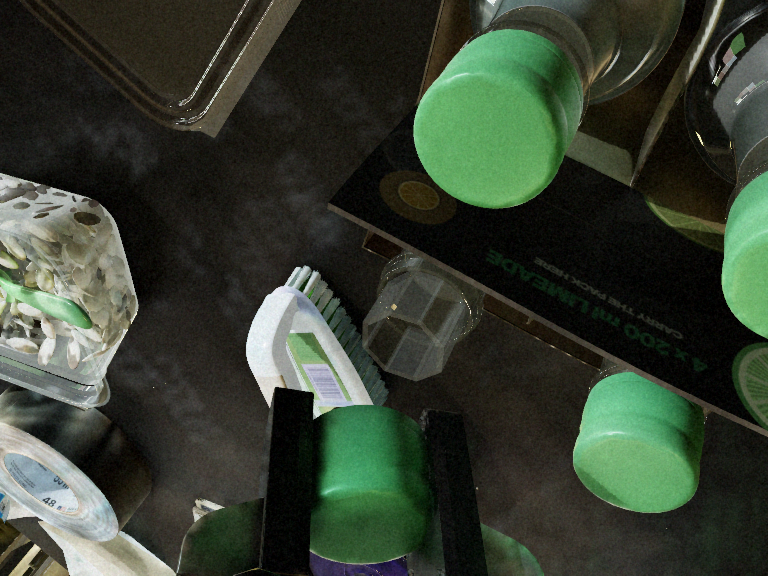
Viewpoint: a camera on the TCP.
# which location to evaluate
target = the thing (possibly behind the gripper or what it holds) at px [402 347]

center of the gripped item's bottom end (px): [362, 445]
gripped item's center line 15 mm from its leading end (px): [363, 512]
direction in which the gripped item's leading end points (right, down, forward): [-0.04, -0.65, 0.76]
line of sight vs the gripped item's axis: 52 degrees
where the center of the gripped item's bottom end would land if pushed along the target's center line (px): [409, 358]
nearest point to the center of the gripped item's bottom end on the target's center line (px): [353, 433]
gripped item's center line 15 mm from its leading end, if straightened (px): [329, 507]
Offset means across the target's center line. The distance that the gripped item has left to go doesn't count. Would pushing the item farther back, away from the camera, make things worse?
Yes
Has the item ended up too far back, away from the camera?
Yes
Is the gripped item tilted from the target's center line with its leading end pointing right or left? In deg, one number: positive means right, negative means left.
-23
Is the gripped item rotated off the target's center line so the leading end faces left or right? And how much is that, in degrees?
left, 23 degrees
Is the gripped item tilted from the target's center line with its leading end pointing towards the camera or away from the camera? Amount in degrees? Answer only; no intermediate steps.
away, 8 degrees
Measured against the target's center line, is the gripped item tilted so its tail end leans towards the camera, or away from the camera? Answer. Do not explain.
towards
